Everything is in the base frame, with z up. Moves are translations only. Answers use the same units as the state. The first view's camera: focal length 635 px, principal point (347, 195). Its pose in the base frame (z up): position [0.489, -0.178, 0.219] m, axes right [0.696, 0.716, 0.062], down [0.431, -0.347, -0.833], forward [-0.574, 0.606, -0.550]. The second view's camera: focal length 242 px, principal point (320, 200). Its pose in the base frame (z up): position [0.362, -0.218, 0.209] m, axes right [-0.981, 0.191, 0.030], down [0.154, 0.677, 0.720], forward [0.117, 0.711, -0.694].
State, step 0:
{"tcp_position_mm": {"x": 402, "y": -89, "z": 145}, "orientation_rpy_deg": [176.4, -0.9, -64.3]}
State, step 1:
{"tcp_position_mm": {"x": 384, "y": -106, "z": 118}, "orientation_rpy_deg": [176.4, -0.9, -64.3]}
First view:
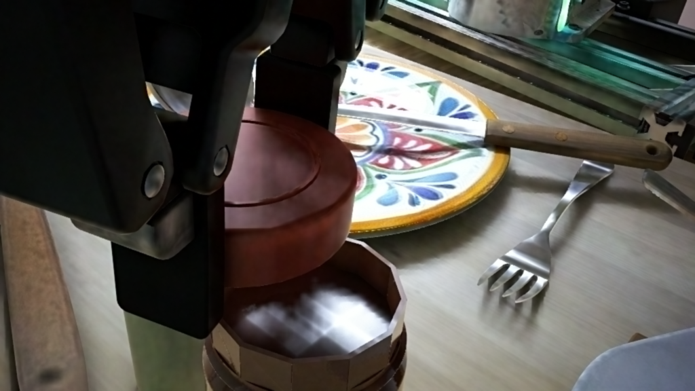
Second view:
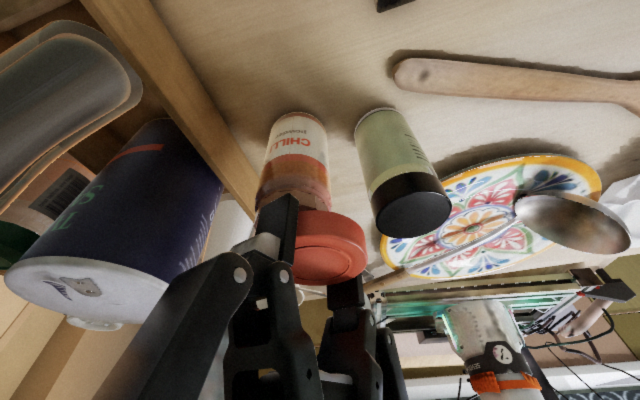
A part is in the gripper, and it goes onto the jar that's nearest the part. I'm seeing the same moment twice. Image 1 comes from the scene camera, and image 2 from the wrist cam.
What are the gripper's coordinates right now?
{"x": 384, "y": -106, "z": 118}
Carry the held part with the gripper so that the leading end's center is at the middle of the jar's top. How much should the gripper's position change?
{"x": 17, "y": 8, "z": -18}
